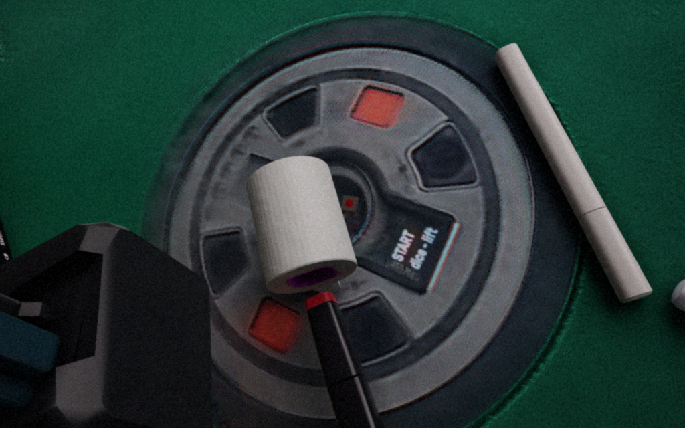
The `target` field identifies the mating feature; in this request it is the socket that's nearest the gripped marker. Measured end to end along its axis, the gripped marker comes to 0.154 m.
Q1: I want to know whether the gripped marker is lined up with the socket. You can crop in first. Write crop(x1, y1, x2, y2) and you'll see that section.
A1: crop(190, 218, 400, 428)
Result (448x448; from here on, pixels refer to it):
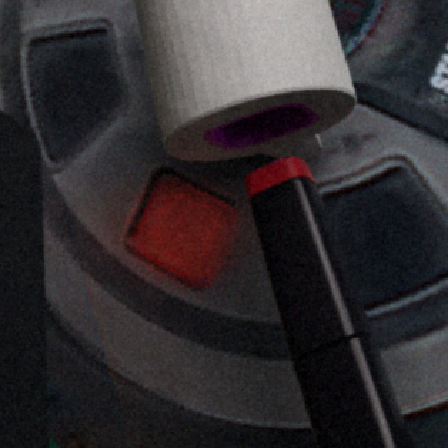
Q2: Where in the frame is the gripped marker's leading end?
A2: (275, 169)
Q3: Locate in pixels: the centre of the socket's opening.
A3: (262, 127)
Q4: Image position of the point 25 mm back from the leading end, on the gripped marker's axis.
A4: (314, 287)
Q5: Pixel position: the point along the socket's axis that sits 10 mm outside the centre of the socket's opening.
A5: (274, 175)
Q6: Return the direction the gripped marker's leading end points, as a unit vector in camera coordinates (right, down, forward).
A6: [-0.32, -0.83, 0.45]
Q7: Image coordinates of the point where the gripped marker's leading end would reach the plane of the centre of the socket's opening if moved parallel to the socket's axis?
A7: (267, 138)
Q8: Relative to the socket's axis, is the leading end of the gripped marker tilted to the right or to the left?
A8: left
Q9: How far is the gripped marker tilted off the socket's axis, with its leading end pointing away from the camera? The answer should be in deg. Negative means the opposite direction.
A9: 5
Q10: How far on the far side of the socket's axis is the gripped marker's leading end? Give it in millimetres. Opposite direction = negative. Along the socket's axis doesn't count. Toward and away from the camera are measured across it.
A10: 9
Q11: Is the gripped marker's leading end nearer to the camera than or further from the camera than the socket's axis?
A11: further
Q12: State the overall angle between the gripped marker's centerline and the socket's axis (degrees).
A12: 6
